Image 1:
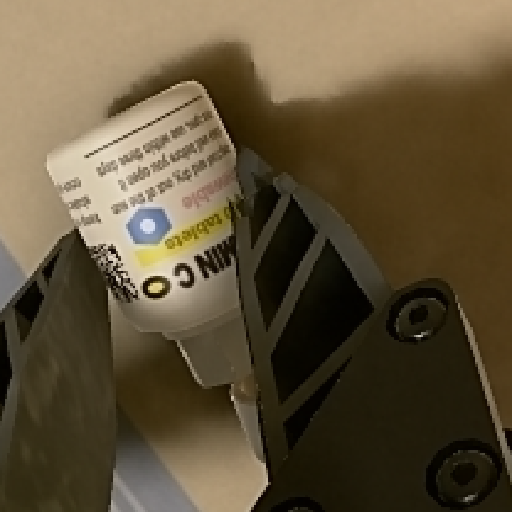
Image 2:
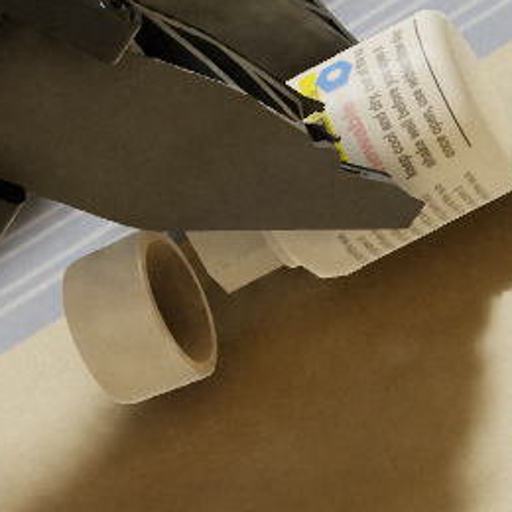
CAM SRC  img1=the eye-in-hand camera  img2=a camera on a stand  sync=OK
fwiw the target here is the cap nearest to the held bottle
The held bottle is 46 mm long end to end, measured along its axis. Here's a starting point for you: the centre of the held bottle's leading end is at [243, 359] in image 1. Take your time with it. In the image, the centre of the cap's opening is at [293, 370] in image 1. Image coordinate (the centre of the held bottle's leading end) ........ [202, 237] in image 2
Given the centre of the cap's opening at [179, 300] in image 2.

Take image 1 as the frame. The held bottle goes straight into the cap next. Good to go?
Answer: No. Tilt the held bottle's back end 8° right, pivoting on its leading end. Shift the held bottle 8 mm right and 2 mm away from the camera. Then push it straight in.
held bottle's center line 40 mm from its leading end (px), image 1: [134, 146]
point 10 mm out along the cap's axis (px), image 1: [276, 318]
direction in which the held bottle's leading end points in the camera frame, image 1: [0.46, 0.89, 0.07]
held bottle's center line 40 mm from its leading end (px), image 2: [447, 110]
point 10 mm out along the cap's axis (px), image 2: [240, 275]
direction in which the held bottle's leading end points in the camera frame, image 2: [-0.87, 0.45, 0.20]
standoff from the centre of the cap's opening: 6 mm
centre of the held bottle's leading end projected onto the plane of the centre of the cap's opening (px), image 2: [167, 252]
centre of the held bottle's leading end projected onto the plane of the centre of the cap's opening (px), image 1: [253, 389]
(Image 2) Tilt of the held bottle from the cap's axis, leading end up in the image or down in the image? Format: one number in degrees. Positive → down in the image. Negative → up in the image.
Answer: 5
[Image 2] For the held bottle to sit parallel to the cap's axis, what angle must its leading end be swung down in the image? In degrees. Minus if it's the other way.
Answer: -5
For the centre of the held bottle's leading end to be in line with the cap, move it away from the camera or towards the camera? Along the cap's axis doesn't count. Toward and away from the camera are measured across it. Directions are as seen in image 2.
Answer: towards
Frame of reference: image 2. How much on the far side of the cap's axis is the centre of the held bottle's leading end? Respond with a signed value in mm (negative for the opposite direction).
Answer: 4
